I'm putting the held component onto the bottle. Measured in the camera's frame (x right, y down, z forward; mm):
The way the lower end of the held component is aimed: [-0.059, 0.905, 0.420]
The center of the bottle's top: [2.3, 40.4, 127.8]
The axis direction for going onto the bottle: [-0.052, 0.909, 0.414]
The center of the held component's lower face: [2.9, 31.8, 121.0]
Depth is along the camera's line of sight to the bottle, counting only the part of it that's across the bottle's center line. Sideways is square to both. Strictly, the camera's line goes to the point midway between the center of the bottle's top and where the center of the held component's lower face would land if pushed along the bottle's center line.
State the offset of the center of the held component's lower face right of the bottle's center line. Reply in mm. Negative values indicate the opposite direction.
0
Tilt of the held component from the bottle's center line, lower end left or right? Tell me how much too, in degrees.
0°
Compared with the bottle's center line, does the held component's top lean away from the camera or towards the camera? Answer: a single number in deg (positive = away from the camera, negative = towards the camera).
0
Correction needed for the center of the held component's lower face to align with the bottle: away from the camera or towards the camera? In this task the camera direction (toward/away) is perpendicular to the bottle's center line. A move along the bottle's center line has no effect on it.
away
